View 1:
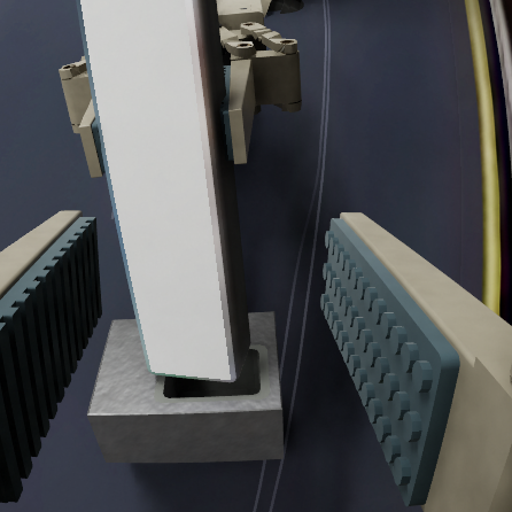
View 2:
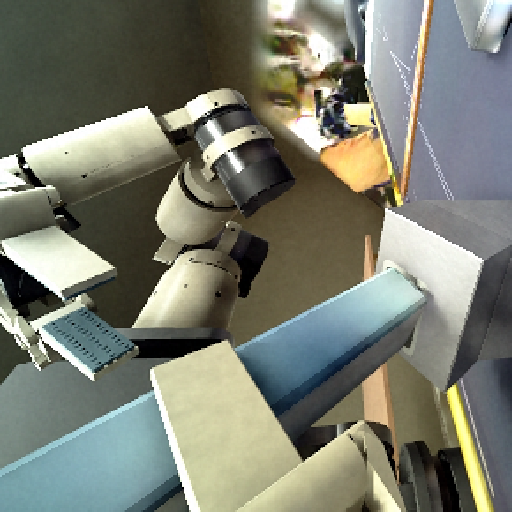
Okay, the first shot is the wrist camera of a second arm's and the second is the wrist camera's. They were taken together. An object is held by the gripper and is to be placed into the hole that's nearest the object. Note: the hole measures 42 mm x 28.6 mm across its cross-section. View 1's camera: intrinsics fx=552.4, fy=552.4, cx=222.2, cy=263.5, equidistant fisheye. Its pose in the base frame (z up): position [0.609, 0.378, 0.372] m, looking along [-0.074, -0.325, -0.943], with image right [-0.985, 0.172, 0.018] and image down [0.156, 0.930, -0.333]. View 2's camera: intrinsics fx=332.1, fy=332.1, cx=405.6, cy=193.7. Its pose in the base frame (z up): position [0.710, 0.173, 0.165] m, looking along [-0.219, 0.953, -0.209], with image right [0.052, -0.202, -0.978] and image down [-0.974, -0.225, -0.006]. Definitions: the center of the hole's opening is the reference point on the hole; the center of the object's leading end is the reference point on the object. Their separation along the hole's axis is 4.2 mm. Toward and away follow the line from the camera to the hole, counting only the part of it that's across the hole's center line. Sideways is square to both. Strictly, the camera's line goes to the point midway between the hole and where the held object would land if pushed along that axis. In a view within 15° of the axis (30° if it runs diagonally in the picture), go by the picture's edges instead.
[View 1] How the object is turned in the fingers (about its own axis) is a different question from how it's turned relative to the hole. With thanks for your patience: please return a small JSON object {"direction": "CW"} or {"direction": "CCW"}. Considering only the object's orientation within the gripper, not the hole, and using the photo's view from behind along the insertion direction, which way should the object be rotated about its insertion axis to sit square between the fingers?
{"direction": "CCW"}
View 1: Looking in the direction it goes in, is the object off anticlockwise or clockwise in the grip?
clockwise
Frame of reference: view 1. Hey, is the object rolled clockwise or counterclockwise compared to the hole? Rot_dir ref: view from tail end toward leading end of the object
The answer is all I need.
Clockwise
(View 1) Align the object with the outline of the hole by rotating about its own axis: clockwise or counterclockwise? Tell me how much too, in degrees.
13.0° counterclockwise
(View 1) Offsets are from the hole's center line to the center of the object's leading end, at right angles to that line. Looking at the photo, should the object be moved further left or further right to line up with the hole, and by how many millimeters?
Further right, 4.3 mm
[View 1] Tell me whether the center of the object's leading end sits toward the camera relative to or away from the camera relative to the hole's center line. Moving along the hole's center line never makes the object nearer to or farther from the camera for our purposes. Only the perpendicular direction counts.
Away
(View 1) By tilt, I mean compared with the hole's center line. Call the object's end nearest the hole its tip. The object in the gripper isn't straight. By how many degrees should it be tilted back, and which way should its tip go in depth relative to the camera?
5.0°, tip away from the camera
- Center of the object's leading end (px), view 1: [200, 361]
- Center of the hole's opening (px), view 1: [212, 372]
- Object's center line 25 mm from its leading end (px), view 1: [193, 314]
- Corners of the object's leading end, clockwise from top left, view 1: [168, 339], [250, 346], [236, 385], [148, 375]
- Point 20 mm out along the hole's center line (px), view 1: [207, 339]
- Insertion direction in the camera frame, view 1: [0.09, 0.83, 0.55]
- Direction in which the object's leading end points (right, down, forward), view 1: [0.10, 0.87, 0.48]
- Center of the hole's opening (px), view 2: [398, 307]
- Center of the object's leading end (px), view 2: [399, 306]
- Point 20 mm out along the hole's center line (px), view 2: [373, 321]
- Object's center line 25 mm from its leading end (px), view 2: [369, 327]
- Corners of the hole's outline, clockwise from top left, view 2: [386, 264], [424, 289], [409, 350], [376, 322]
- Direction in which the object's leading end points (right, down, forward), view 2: [0.59, -0.15, 0.79]
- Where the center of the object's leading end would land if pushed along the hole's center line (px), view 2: [404, 303]
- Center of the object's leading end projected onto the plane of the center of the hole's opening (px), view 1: [201, 367]
